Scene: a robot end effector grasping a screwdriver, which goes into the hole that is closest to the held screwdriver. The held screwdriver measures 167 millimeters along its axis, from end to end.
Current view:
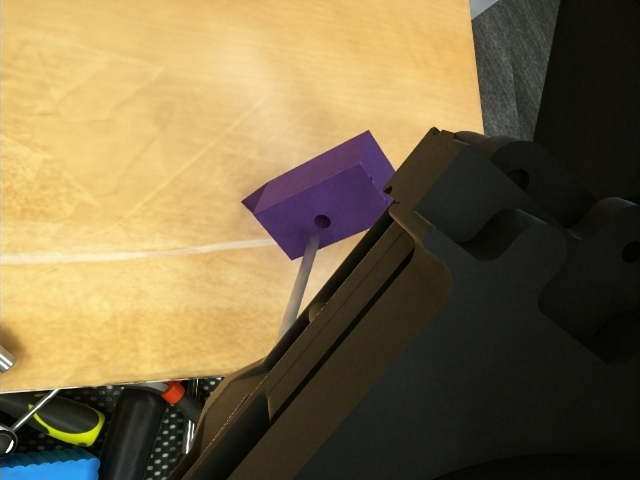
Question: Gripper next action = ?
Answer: Move the screwdriver 6.8 mm nearer to the camera. Then push it straight in.
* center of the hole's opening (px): [322, 221]
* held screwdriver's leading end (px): [315, 236]
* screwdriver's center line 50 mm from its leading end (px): [290, 318]
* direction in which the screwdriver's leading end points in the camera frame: [0.18, -0.60, 0.78]
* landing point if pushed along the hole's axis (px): [317, 232]
